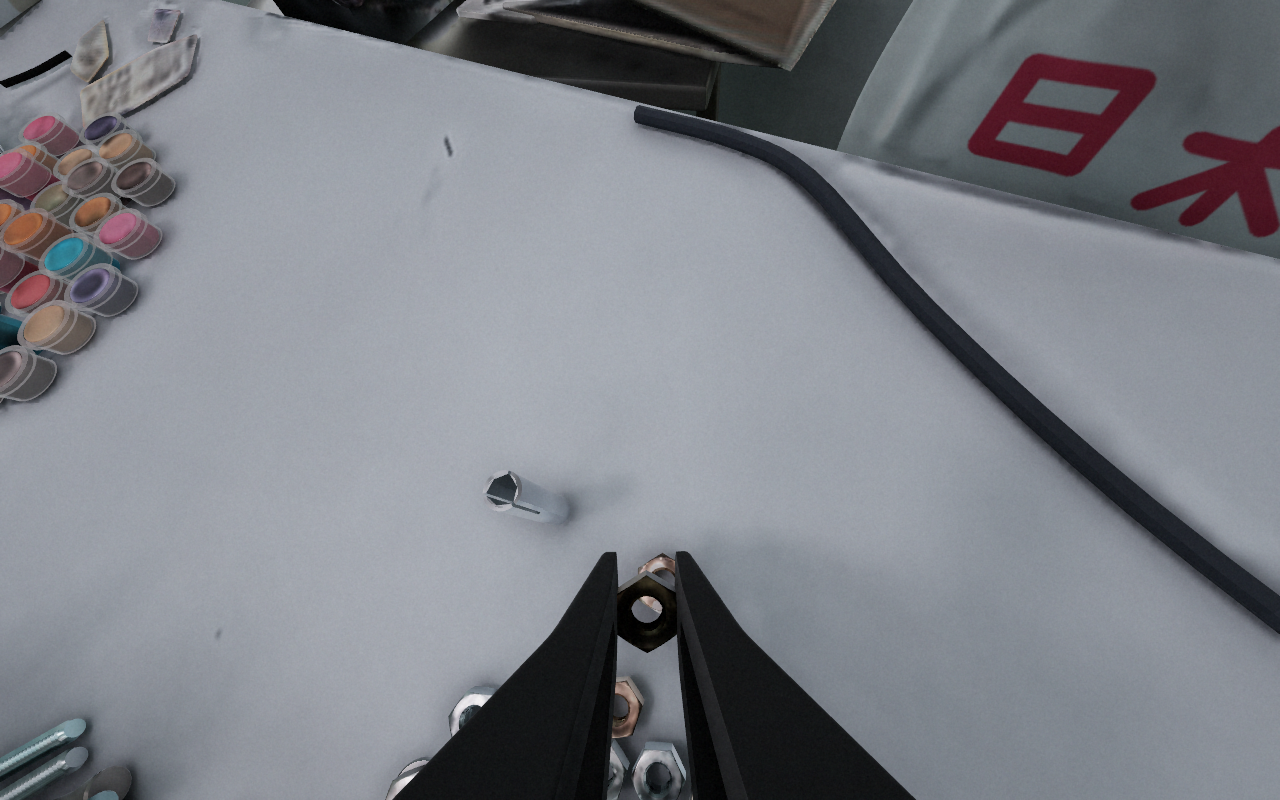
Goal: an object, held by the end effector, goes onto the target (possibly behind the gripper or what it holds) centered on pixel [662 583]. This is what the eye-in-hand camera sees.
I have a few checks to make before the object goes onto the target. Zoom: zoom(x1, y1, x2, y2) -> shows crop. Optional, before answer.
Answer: zoom(560, 520, 710, 670)
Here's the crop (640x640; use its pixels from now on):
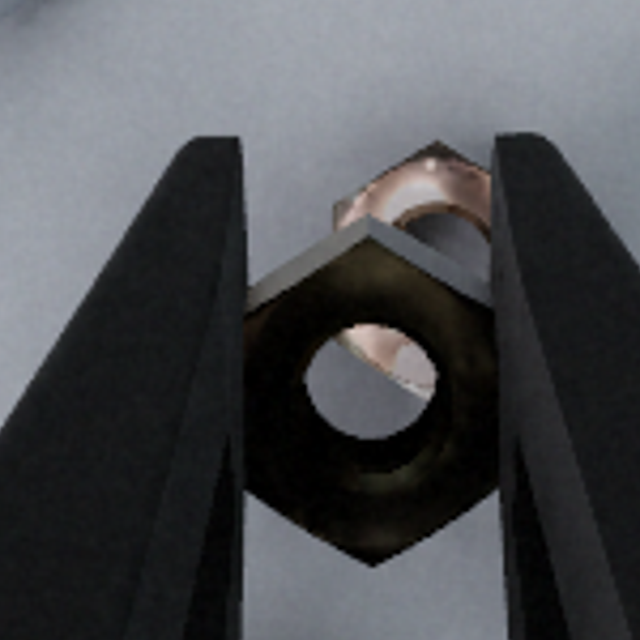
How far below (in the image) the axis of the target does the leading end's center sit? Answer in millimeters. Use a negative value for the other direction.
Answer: 3.6
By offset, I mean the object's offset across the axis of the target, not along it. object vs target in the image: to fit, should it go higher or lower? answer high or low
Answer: high
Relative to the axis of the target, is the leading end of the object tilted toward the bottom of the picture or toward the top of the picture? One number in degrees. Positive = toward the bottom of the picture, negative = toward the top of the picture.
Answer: -10.7
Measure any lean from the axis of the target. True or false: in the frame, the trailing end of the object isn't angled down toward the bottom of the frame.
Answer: False
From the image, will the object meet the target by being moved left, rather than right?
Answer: No
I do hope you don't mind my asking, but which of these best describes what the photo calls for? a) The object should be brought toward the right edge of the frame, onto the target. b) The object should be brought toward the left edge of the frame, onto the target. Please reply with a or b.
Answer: a
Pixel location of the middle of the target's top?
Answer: x=439, y=272
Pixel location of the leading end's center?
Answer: x=370, y=364
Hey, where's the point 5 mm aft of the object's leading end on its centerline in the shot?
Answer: x=370, y=391
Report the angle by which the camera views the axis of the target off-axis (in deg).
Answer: 4.6
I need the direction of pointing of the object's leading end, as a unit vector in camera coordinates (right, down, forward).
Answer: [0.01, 0.17, 0.99]
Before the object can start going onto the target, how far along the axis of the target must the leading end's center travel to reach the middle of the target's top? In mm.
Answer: Can't tell exactly when looking along the axis: roughly 20 to 36 mm. A side view would help.
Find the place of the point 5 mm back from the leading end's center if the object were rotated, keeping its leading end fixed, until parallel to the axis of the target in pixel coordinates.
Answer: x=361, y=372
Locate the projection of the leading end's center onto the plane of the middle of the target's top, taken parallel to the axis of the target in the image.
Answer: x=408, y=326
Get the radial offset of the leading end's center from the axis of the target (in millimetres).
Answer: 4.3
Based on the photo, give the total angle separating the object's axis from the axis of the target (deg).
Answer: 12.3
